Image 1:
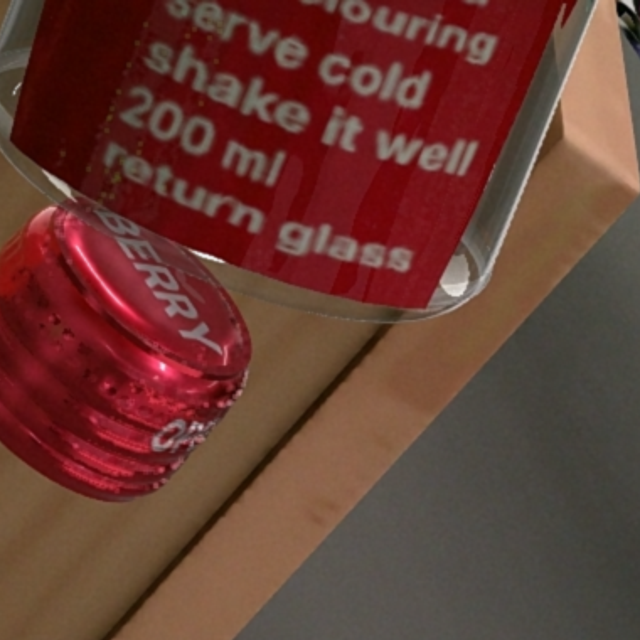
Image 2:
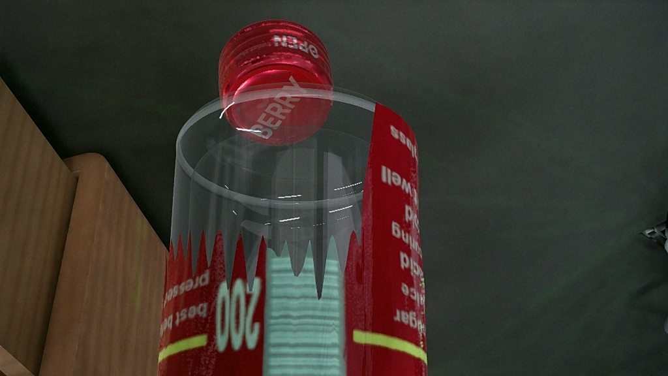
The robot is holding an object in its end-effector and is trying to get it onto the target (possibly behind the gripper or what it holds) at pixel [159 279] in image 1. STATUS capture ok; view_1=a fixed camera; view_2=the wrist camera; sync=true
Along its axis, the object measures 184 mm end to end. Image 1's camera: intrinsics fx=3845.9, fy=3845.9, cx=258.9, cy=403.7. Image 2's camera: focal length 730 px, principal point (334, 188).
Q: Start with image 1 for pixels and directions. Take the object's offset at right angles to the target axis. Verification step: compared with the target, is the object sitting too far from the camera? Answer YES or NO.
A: NO
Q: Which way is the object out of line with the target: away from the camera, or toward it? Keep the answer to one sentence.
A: It is out of line toward the camera.
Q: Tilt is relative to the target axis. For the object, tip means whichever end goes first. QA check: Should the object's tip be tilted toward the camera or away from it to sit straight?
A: The tip should be tilted 4° away from the camera.
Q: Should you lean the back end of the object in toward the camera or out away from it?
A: toward
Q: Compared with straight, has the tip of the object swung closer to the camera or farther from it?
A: closer
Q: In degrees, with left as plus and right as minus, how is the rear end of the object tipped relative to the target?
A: +18°
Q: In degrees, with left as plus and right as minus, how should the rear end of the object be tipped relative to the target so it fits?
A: -18°
